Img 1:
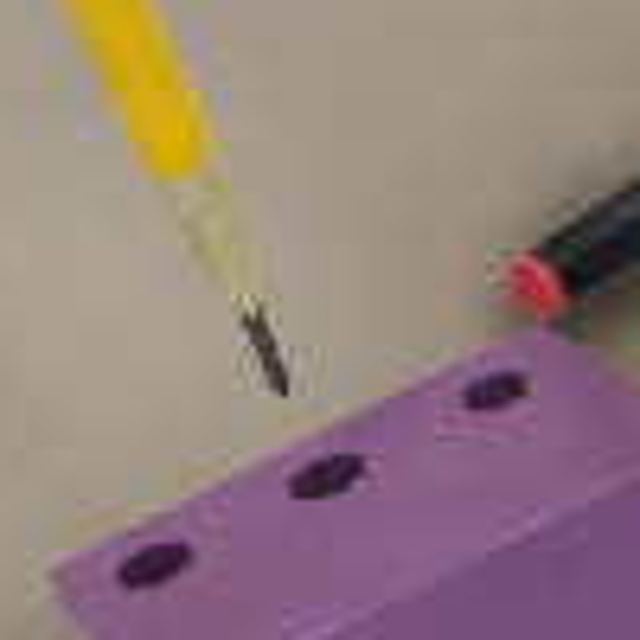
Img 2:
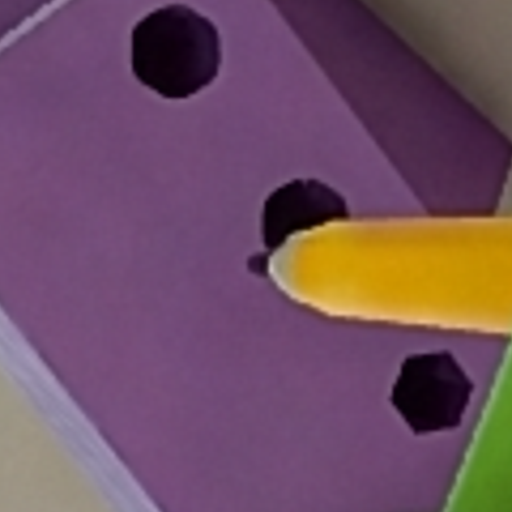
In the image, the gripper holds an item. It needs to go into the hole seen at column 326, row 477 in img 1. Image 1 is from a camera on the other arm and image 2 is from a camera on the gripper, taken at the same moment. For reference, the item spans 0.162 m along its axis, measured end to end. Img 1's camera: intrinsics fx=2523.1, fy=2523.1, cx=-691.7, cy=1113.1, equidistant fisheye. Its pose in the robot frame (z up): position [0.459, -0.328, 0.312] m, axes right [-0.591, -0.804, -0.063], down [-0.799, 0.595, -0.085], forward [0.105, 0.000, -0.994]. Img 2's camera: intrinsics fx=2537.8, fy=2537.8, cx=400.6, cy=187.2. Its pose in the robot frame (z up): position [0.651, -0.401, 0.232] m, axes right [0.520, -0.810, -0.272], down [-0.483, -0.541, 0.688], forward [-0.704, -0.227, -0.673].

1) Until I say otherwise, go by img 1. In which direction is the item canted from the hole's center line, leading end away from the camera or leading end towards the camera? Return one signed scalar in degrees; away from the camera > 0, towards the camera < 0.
-1.2
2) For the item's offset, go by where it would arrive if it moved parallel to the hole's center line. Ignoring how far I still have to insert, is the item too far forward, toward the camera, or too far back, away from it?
It's too far forward.
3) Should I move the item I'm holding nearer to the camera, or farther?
I should move it farther.
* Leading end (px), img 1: [285, 395]
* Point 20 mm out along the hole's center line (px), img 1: [254, 311]
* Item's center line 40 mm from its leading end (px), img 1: [121, 28]
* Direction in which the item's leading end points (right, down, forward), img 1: [0.51, 0.73, 0.46]
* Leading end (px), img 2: [254, 264]
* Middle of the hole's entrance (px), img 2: [305, 224]
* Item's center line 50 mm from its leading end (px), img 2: [430, 272]
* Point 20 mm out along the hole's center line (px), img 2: [361, 223]
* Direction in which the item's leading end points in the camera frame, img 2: [-0.30, 0.02, 0.95]
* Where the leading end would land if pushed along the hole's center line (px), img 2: [219, 262]
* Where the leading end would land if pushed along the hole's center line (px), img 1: [336, 517]
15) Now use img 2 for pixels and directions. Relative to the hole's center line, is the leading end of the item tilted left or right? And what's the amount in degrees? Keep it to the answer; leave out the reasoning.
Left, 1.3 degrees
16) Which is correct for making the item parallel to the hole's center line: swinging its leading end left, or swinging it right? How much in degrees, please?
Right, 1.3 degrees
